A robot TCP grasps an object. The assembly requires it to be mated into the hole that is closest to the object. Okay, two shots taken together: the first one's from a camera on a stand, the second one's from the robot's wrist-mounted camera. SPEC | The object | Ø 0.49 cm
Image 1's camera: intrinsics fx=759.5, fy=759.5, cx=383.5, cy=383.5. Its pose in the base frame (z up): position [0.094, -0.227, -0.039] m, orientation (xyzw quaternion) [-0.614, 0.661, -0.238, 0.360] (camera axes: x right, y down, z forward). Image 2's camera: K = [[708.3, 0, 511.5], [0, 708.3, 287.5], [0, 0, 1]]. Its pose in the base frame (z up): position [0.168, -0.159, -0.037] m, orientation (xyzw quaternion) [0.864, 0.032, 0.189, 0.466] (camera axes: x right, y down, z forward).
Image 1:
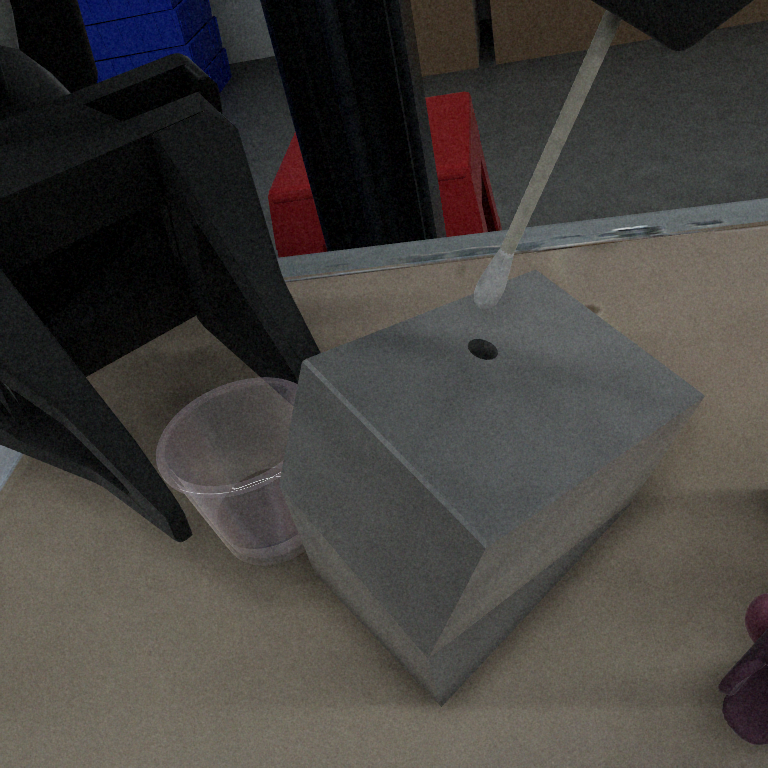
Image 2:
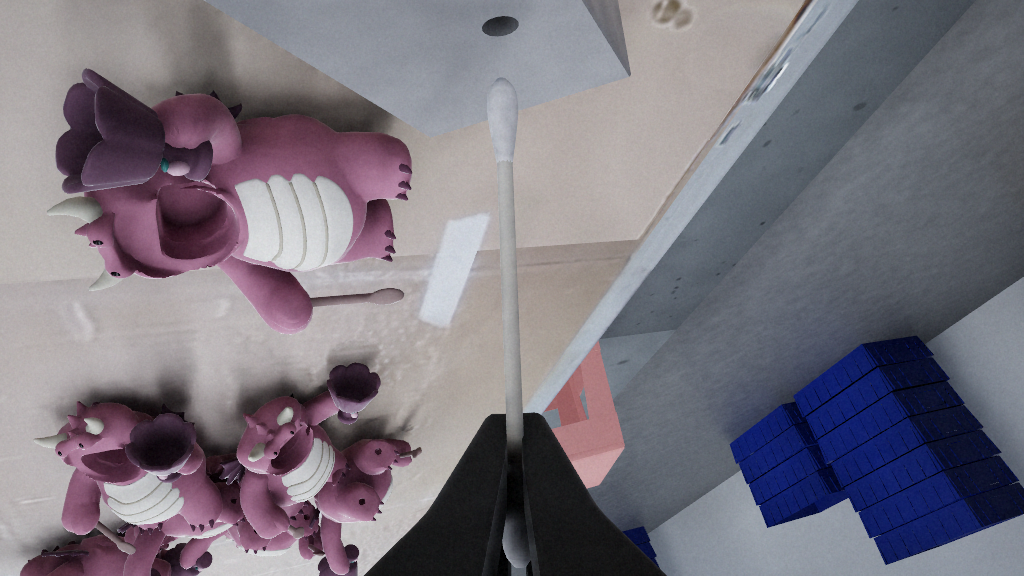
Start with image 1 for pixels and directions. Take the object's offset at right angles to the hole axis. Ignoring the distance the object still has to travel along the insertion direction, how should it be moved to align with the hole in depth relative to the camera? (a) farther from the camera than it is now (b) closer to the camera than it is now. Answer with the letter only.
a
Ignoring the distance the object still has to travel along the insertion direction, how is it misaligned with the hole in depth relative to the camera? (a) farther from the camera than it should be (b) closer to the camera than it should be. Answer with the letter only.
b
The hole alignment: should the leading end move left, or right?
Right
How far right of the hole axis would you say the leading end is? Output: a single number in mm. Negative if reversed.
-3
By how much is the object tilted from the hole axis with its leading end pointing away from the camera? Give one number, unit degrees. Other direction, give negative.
5
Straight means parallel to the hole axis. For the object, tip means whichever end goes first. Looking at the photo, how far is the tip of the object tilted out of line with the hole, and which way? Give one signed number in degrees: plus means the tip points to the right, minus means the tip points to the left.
-3°
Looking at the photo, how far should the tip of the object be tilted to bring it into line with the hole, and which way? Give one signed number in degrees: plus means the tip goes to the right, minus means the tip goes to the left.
3°
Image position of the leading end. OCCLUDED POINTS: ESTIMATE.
(481, 308)
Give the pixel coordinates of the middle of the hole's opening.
(482, 349)
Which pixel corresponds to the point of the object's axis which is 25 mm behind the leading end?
(531, 196)
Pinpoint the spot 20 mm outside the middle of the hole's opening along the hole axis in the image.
(515, 266)
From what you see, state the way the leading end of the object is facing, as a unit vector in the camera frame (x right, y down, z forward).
[-0.23, 0.64, 0.73]
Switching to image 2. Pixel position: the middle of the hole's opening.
(500, 26)
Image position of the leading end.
(501, 78)
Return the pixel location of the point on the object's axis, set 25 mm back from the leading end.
(507, 233)
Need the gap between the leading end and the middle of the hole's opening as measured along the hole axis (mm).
12
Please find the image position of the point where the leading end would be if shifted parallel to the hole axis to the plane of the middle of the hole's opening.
(491, 11)
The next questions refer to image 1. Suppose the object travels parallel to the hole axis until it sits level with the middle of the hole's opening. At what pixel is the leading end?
(463, 354)
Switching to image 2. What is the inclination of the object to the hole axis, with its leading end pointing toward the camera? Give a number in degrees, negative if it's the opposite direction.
-1
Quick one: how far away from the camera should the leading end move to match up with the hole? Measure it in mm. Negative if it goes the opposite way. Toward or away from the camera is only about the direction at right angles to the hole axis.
5
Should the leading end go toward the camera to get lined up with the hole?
No
